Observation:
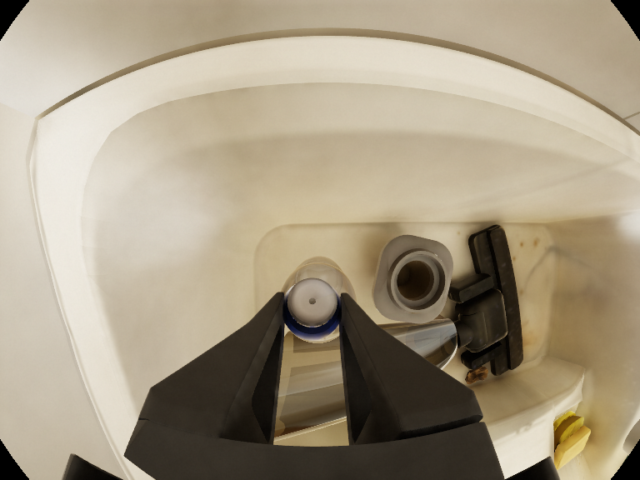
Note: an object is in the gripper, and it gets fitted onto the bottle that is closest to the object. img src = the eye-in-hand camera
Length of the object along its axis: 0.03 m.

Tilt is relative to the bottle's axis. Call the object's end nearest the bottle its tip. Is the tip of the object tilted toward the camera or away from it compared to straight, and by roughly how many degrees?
Away from the camera, 23°
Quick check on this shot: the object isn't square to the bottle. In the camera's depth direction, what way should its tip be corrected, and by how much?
Toward the camera, 23°
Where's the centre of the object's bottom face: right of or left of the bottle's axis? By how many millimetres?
Left, 2.8 mm
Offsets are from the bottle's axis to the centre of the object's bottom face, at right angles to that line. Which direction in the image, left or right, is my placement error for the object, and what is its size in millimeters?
Left, 2.8 mm
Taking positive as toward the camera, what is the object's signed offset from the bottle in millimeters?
+10.9 mm
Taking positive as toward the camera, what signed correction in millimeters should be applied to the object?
-10.9 mm
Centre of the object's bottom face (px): (312, 313)
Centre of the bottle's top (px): (316, 325)
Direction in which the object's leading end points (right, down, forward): [-0.03, 0.42, 0.91]
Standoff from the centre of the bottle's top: 15.8 mm
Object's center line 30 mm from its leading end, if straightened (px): (309, 334)
